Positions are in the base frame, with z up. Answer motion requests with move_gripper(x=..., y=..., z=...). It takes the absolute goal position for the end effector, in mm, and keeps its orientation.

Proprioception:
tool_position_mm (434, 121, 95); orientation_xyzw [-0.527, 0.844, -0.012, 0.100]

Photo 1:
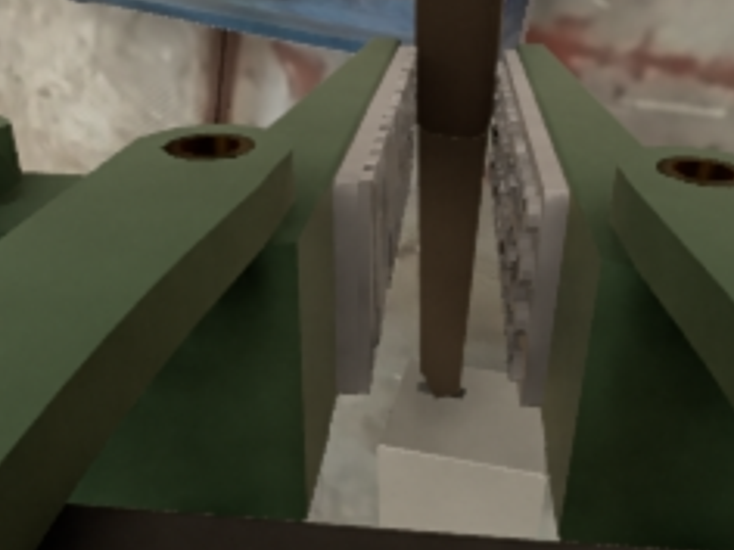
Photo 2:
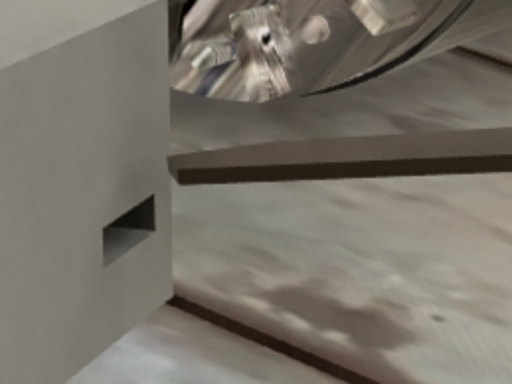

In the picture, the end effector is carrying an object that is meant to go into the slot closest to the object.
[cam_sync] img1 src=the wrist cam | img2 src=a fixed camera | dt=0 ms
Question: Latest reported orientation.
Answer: [-0.527, 0.844, -0.012, 0.100]
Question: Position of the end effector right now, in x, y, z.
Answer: (434, 121, 95)
